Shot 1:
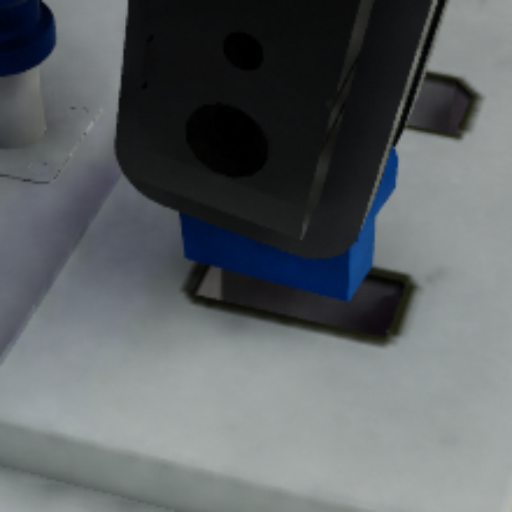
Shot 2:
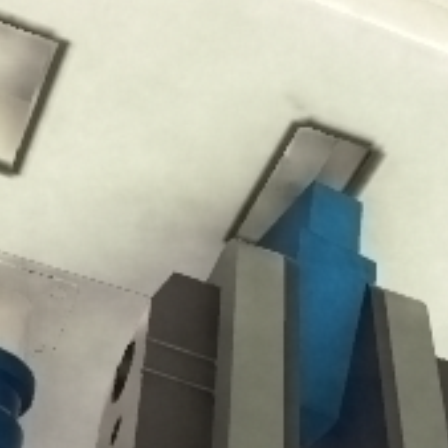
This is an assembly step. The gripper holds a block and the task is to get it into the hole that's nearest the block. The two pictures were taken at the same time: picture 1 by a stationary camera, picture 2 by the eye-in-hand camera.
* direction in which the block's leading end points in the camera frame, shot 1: [-0.02, 0.69, 0.72]
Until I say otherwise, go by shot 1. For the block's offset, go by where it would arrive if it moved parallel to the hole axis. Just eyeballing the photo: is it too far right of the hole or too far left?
It's too far left.
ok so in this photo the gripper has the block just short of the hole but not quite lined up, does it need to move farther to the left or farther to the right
farther to the right
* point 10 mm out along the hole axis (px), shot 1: (303, 210)
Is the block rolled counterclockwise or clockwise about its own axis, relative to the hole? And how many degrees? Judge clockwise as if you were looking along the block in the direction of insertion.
7.0° clockwise
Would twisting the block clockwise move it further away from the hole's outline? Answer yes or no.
Yes
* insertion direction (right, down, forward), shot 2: [0.03, -0.75, 0.66]
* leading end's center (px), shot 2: (297, 234)
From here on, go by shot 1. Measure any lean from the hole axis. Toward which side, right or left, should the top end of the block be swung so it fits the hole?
right
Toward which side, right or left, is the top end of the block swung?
left
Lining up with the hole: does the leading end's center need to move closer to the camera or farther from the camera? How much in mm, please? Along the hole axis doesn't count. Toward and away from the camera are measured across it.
0.2 mm farther
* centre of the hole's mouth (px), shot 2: (299, 198)
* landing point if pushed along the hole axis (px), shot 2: (299, 211)
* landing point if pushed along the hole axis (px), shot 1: (278, 287)
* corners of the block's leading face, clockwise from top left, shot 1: (211, 222), (373, 264), (350, 303), (183, 258)
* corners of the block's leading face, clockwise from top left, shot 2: (313, 178), (364, 201), (283, 285), (235, 264)
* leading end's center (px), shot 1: (278, 261)
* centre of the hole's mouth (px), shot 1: (299, 286)
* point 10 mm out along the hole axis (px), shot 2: (296, 263)
